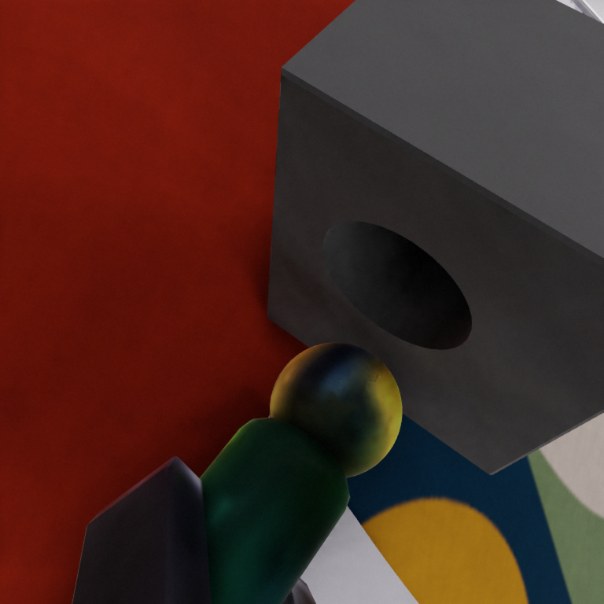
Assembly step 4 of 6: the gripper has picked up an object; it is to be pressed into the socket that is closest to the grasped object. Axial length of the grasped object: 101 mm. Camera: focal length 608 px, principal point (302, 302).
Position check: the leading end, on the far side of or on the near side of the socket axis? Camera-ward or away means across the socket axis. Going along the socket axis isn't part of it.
Far side

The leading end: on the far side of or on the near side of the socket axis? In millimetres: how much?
18.3 mm to the far side

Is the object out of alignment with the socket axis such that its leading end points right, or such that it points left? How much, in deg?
0°

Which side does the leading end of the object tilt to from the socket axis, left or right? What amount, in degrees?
0°

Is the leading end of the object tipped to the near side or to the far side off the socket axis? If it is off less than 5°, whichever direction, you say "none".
none
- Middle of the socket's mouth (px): (393, 289)
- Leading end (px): (372, 359)
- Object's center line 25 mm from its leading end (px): (299, 459)
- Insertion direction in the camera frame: [0.59, -0.70, 0.41]
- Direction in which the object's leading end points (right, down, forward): [0.59, -0.70, 0.39]
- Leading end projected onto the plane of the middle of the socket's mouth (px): (386, 340)
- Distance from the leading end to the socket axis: 18.9 mm
